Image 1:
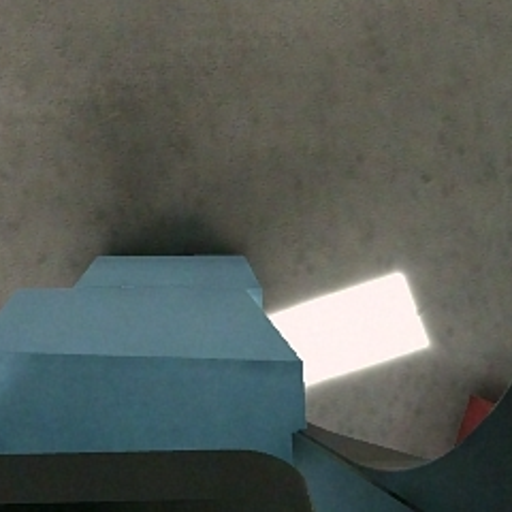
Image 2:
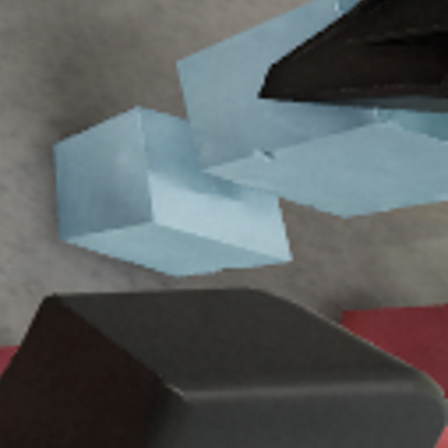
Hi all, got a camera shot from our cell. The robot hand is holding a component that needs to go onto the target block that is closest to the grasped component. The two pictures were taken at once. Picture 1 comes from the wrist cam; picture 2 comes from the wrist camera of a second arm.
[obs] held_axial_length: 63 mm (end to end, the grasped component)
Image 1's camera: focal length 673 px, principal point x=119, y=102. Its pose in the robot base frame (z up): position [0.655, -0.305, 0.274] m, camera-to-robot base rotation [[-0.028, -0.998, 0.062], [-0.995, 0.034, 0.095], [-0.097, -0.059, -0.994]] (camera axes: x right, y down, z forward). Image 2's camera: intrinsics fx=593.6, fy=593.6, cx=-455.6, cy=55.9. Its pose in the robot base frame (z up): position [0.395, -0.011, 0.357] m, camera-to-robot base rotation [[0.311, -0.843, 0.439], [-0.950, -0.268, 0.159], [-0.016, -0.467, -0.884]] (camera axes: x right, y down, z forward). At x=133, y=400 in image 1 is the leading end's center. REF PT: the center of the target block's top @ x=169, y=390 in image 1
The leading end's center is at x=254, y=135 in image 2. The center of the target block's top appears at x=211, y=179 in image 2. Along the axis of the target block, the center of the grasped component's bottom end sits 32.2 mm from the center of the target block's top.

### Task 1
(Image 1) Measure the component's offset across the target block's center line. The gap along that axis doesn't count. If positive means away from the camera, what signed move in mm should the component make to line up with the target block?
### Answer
+7.6 mm
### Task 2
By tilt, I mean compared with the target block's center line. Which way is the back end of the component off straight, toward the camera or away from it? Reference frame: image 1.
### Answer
Toward the camera, by 2°.
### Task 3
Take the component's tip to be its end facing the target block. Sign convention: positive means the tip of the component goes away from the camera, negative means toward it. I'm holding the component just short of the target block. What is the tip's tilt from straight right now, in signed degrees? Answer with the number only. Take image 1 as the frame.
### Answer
2
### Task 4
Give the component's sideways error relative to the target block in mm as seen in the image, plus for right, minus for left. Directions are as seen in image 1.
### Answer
-10.0 mm
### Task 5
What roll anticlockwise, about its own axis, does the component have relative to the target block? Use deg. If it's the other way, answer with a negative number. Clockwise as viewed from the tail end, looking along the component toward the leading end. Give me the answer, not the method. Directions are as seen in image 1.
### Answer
0
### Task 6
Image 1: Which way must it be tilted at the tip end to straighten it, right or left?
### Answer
right
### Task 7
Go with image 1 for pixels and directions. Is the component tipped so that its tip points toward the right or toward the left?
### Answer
Its tip points toward the left.
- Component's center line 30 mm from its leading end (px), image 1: x=134, y=448
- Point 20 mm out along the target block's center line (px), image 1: x=168, y=417
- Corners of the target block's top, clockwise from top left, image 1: x=72, y=285, x=262, y=284, x=271, y=500, x=77, y=496
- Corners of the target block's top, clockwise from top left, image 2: x=137, y=105, x=264, y=138, x=294, y=262, x=154, y=222
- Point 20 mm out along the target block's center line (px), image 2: x=252, y=167
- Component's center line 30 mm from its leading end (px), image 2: x=335, y=110
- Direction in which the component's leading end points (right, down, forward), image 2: [-0.07, 0.46, 0.88]
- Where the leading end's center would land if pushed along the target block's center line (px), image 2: x=188, y=157
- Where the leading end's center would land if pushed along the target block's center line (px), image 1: x=141, y=360
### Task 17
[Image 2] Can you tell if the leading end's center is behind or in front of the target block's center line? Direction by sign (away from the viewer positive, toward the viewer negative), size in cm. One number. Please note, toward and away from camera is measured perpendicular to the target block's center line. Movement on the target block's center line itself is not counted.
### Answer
-0.21
